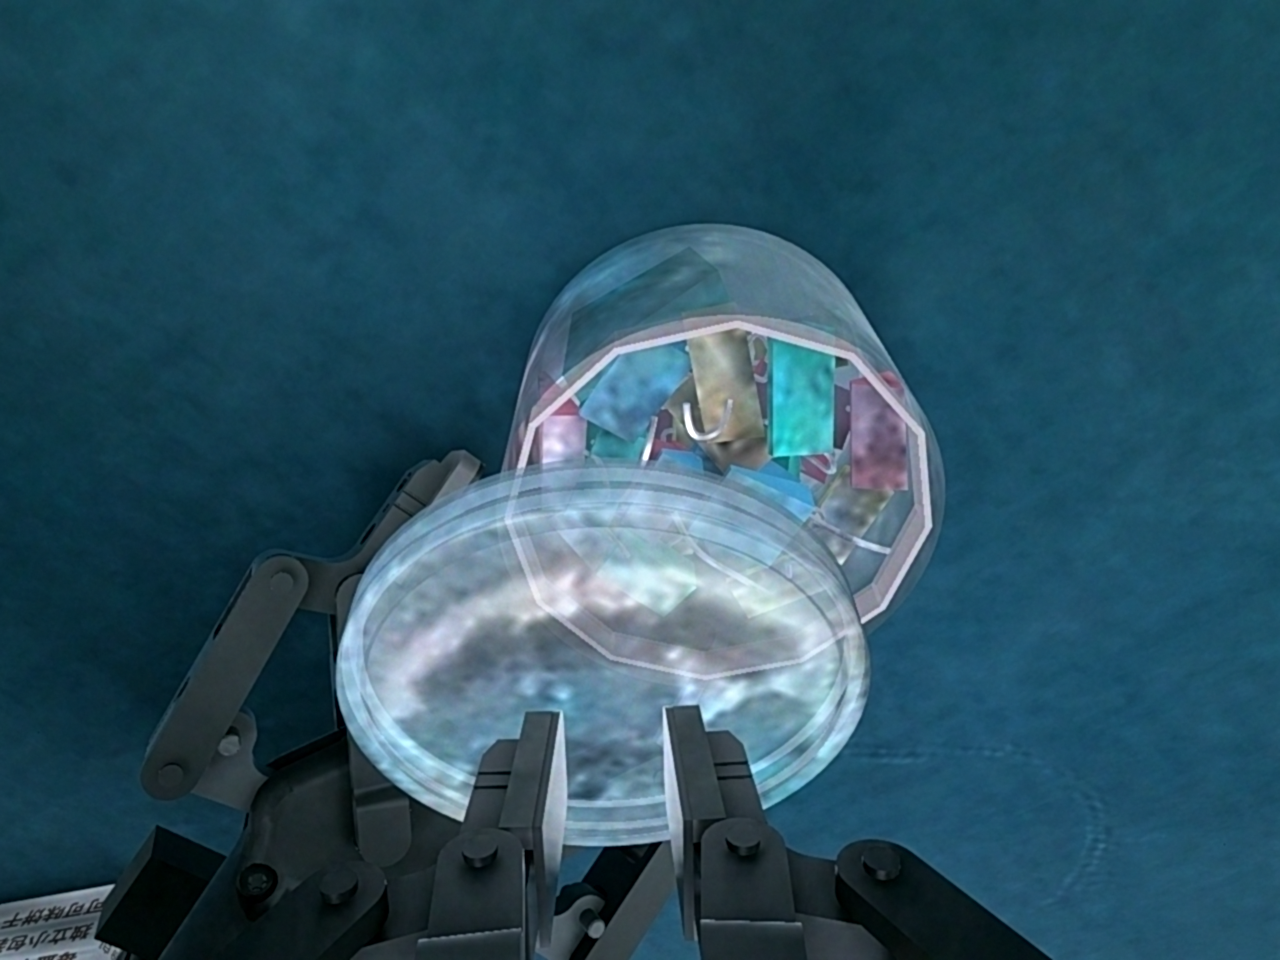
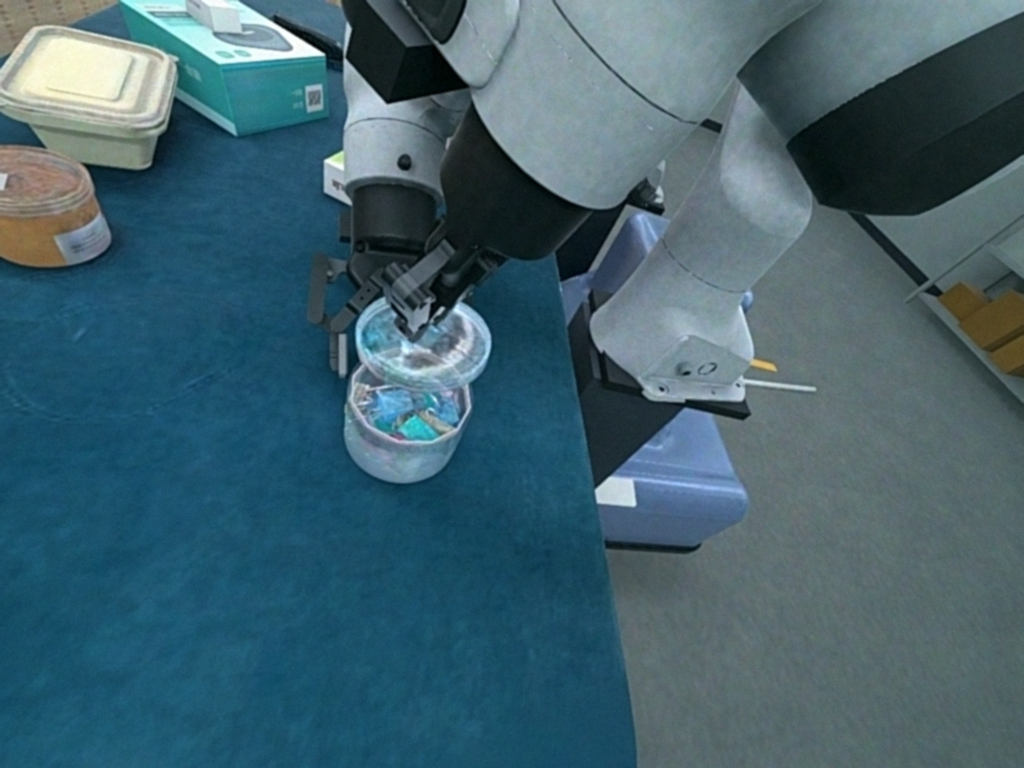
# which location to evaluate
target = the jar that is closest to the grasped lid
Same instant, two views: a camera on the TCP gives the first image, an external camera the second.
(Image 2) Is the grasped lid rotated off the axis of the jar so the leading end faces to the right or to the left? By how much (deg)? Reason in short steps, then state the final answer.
Leading end at [424, 344]
10 mm back along its center line: [425, 334]
If it were straight, that would be at [427, 335]
The difference has a component of 1.5 px to the left
At about 1.33 px/mm, that's 1.5 / 1.33 = 1.1 mm
Its tail end leans asin(1.1 / 10) = 6° that way, so its leading end points to the right
Answer: Right, 6 degrees
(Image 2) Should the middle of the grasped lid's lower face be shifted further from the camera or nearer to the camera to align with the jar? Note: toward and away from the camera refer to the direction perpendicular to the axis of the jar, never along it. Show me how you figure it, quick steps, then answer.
Image 2: leading end at [424, 344], jar at [413, 392]
Image 1: leading end at [606, 657], jar at [719, 522]
Let g be the gap along the axis, d the offset away from image 2's camera, and s the offset to the right in image 2
s ≈ -0.8 mm
In image 2 it looks 38.6 mm out along the axis: 0.6 g + 0.8 d = 38.6
In image 1 it looks -26.8 mm across the axis (right is positive): -0.94 d - 0.35 s = -26.8
Solving: g = 25.9 mm, d = 28.8 mm
Answer: Nearer
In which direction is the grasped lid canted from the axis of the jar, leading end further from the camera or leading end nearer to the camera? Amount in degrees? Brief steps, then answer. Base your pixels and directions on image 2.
If it were straight, the grasped lid would be seen about 44° from end-on
It's seen about 46° from end-on
Its tail end leans 46 - 44 = 2° further from the camera, so its leading end points nearer to the camera
Answer: Nearer, 2 degrees
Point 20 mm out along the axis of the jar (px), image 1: [728, 579]
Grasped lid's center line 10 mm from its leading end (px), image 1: [606, 697]
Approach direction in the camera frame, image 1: [-0.01, -0.53, 0.85]
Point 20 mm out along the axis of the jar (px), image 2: [417, 376]
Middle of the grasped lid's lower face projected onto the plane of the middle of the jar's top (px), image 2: [419, 365]
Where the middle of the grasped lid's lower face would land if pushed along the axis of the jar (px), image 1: [608, 578]
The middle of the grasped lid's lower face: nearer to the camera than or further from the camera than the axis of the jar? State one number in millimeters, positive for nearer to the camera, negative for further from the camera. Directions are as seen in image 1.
-13.7
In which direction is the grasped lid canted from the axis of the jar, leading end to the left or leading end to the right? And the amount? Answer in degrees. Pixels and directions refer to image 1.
Left, 1 degree
